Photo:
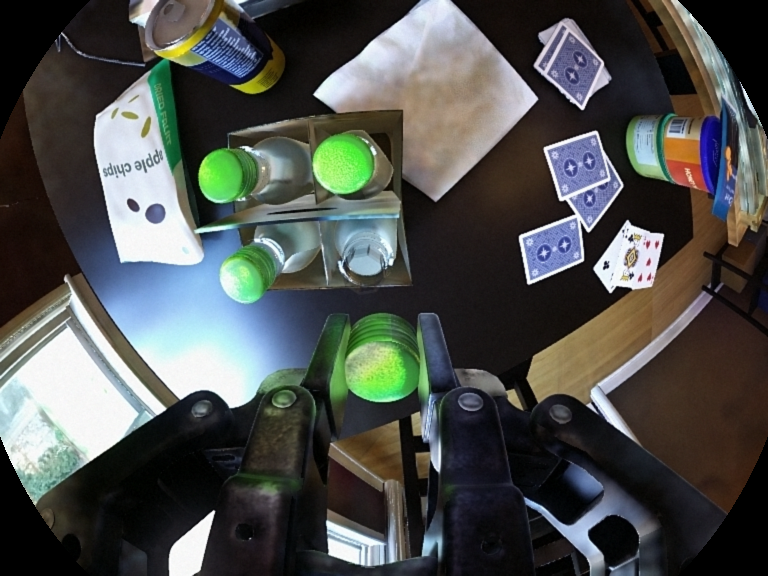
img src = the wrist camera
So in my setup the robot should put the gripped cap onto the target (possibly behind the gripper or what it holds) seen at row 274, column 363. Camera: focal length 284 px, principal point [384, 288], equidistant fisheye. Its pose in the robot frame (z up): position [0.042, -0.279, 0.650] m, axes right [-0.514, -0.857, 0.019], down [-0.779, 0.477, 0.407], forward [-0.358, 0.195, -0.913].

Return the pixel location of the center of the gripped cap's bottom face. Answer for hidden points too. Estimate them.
[382, 344]
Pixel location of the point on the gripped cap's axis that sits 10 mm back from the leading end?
[382, 360]
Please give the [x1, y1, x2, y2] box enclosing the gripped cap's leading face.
[346, 312, 418, 372]
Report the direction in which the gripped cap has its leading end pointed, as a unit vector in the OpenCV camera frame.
[0.00, -0.38, 0.93]
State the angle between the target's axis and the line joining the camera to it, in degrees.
21.5°
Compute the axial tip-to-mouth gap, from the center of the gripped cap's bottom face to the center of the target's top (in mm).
35.1 mm
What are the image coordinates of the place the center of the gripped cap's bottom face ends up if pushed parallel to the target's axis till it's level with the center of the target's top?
[381, 300]
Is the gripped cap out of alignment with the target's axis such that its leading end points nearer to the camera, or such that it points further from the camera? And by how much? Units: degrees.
further, 1.9°
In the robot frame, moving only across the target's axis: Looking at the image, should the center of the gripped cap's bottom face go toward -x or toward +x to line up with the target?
+x
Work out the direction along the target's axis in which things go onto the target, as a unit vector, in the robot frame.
[0.00, 0.00, -1.00]
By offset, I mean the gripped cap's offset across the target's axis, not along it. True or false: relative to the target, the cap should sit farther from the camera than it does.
False
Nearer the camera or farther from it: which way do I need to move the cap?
Nearer the camera.
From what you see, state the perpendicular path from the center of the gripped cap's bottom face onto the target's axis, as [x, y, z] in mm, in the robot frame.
[15.3, -0.1, 0.0]
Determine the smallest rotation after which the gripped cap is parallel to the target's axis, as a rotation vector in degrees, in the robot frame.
[0, -2, 0]
